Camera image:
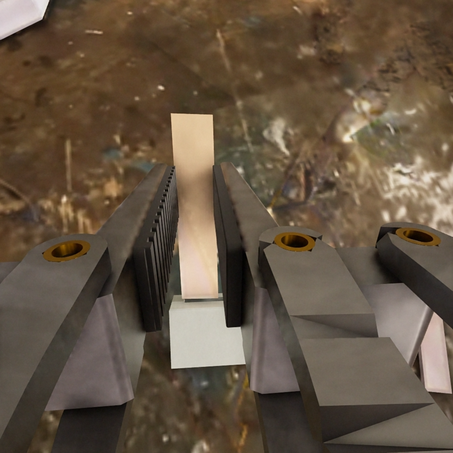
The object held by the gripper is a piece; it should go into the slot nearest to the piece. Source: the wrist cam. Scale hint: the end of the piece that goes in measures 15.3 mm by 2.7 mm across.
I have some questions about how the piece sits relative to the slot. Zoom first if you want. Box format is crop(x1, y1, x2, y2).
crop(150, 190, 340, 380)
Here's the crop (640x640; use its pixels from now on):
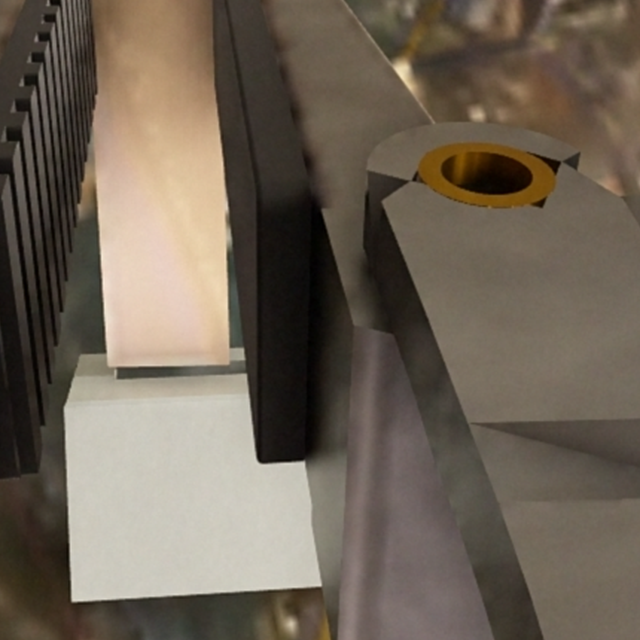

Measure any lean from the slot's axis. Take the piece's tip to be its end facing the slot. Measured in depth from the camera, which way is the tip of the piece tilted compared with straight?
Away from the camera

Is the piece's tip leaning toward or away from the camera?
It's leaning away from the camera.

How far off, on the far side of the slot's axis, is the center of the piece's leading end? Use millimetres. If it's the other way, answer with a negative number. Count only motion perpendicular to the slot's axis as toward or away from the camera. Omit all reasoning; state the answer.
-1.9

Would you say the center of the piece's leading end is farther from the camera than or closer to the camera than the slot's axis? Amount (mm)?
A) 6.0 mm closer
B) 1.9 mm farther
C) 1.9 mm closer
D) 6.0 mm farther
C

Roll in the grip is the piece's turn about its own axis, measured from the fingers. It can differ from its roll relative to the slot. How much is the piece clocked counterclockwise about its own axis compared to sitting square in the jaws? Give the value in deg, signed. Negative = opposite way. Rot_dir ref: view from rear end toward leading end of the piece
-2

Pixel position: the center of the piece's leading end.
x=169, y=362

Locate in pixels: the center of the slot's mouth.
x=183, y=369

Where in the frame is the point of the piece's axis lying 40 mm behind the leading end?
x=157, y=45

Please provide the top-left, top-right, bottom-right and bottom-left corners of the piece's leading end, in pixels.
x=110, y=360, x=229, y=356, x=229, y=364, x=108, y=369

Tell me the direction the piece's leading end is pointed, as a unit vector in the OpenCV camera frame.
[0.02, 0.98, 0.17]

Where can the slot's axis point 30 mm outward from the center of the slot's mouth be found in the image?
x=177, y=137

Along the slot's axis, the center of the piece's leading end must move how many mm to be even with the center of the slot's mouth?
1.7 mm

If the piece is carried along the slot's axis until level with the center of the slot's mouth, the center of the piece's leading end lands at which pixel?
x=169, y=375
